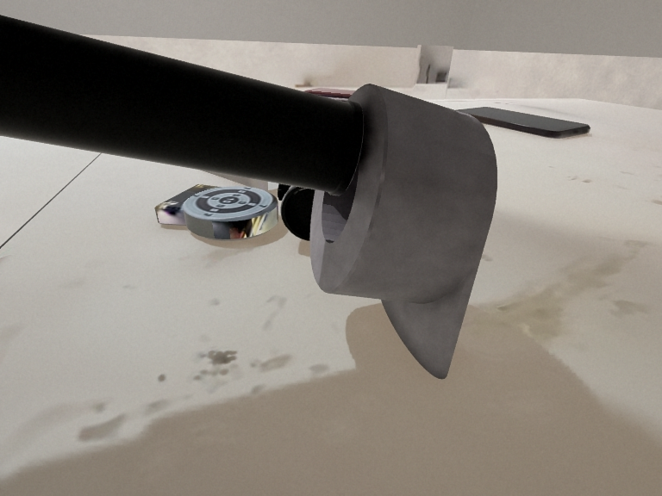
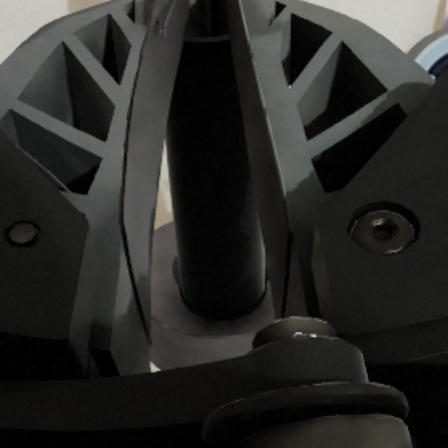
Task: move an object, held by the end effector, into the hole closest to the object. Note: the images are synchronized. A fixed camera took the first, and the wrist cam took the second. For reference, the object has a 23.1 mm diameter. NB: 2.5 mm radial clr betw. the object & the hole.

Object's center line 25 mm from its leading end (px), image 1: (246, 129)
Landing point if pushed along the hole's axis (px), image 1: (349, 151)
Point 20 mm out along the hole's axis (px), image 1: (263, 175)
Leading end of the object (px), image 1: (346, 150)
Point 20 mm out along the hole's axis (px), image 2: (219, 218)
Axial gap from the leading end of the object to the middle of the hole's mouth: 0.8 mm
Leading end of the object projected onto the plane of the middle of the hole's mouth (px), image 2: (223, 293)
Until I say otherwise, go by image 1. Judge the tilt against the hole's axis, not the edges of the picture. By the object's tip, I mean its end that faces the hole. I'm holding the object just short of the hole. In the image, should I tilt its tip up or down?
Down
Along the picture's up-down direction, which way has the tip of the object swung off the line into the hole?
Upward
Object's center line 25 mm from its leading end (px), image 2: (219, 226)
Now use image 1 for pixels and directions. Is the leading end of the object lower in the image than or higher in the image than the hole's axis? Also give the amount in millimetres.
10.6 mm higher
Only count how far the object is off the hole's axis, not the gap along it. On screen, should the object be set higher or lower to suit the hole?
lower
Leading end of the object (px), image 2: (223, 291)
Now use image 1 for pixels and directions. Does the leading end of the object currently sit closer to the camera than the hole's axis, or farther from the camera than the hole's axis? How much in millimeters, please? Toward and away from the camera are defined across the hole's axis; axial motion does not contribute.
2.5 mm closer
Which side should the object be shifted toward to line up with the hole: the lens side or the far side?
the far side
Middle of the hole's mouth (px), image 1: (337, 191)
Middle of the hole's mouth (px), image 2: (222, 266)
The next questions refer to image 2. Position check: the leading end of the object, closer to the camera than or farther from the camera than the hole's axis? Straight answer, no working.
Closer
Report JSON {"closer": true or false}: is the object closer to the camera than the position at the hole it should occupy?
{"closer": true}
